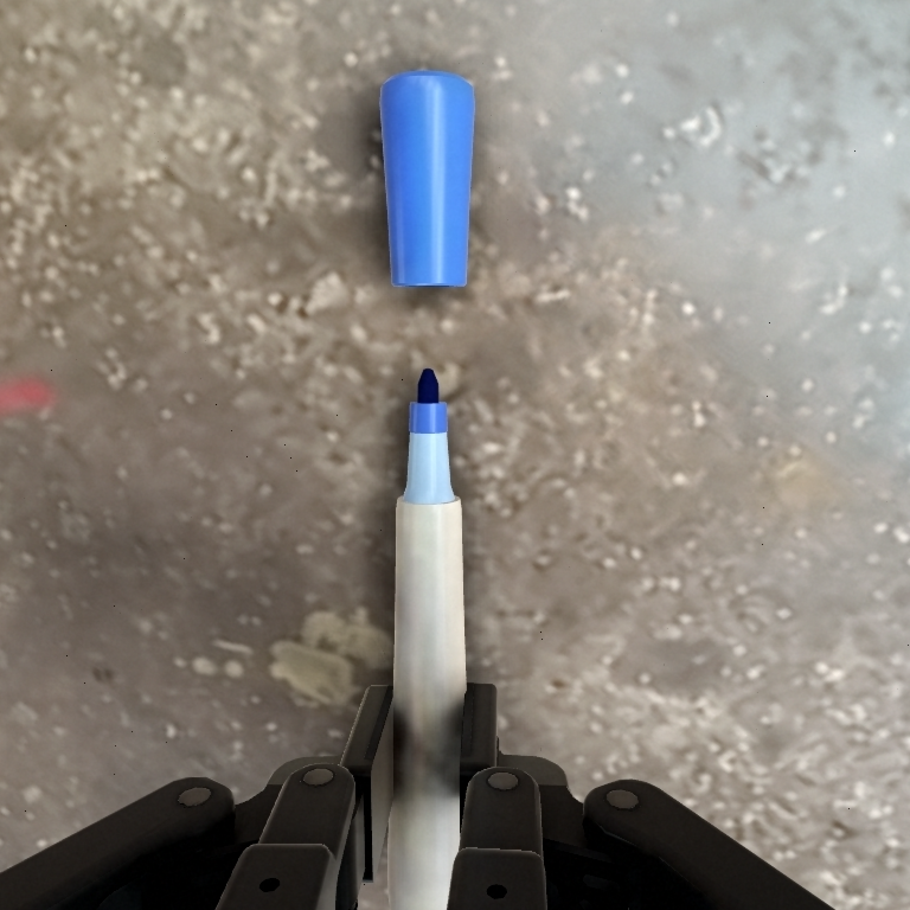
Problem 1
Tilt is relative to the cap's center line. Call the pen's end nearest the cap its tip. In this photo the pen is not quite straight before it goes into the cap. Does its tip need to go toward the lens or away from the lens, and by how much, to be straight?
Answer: Toward the lens, 5°
